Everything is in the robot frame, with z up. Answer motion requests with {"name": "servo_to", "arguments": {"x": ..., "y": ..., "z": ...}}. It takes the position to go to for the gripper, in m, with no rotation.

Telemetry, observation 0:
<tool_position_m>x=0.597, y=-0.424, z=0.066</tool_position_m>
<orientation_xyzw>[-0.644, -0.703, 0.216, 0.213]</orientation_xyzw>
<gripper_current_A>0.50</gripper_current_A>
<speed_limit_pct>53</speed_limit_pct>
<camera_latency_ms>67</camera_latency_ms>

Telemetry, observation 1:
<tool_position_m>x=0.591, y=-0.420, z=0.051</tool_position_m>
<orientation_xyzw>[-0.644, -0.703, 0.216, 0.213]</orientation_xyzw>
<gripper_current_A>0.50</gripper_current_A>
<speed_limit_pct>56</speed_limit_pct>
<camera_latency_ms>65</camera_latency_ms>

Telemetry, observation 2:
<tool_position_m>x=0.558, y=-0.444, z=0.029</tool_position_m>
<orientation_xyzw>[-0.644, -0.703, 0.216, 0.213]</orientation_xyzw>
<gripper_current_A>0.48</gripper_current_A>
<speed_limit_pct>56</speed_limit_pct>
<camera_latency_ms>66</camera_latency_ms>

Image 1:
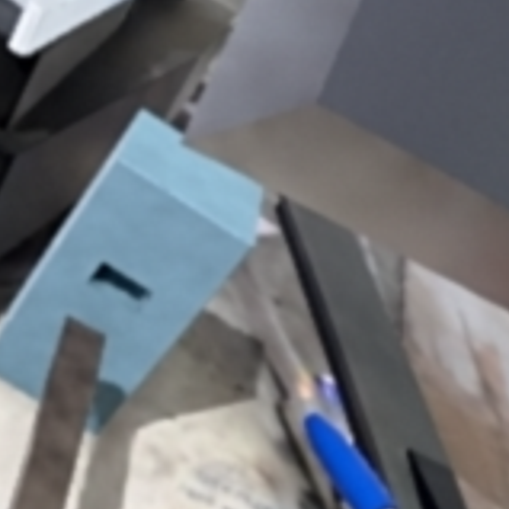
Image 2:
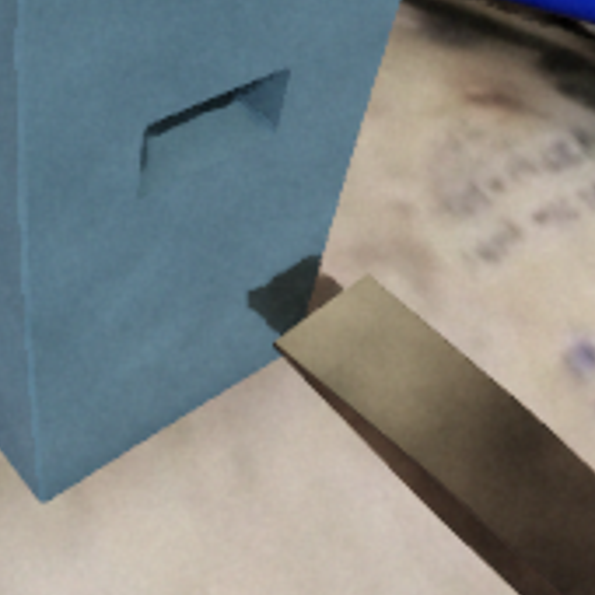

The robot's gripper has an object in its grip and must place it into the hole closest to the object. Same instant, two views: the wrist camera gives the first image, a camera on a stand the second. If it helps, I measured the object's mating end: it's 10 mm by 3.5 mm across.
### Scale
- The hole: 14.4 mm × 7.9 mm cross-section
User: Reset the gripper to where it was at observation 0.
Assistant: {"name": "servo_to", "arguments": {"x": 0.597, "y": -0.424, "z": 0.066}}
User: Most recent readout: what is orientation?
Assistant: [-0.644, -0.703, 0.216, 0.213]
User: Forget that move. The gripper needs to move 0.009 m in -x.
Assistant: {"name": "servo_to", "arguments": {"x": 0.549, "y": -0.444, "z": 0.029}}
